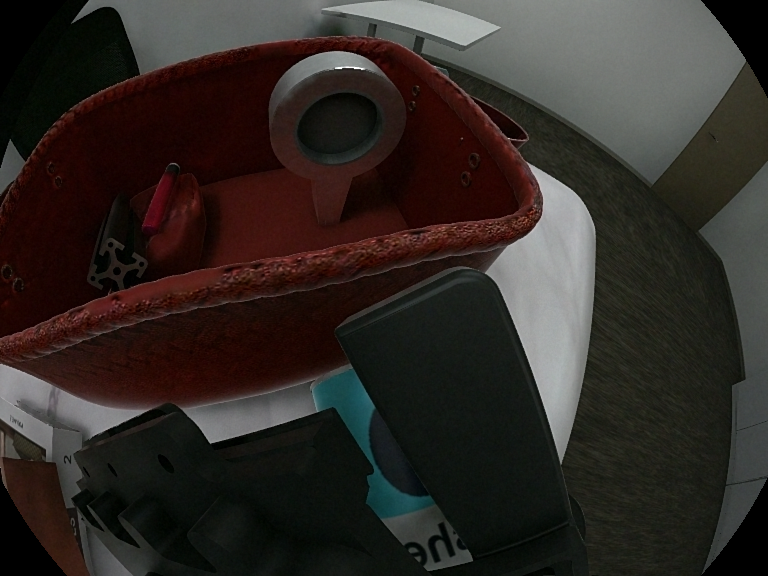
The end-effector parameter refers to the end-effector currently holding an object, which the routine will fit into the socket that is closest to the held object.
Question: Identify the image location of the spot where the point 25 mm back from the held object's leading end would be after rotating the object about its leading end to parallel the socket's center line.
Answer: (387, 420)
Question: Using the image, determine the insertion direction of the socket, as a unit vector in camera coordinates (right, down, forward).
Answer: [-0.30, -0.86, 0.41]
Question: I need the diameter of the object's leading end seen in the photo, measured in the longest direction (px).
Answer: 127
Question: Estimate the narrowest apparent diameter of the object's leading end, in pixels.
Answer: 27
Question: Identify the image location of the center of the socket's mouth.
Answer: (340, 130)
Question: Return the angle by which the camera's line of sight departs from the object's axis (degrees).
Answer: 78.1
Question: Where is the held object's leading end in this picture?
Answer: (371, 373)
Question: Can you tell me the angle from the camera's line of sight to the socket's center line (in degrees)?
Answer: 34.4
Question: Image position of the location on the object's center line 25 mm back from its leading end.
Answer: (387, 420)
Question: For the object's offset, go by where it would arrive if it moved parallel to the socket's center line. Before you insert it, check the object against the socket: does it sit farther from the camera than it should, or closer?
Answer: Farther
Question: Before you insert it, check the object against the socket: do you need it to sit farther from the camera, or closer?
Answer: Closer
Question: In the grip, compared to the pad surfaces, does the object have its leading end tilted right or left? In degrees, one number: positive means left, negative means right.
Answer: -1.4
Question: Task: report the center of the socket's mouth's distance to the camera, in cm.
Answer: 23.1 cm
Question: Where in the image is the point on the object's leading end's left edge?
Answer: (313, 390)
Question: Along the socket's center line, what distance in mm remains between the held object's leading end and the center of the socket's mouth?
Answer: 167 mm
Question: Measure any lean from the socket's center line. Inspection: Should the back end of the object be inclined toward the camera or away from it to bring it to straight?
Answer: The back end should be inclined 2.8° away from the camera.
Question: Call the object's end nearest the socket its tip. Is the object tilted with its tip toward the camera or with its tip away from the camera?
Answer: It's tilted 2.8° with its tip away from the camera.
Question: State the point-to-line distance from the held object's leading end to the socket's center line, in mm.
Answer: 32
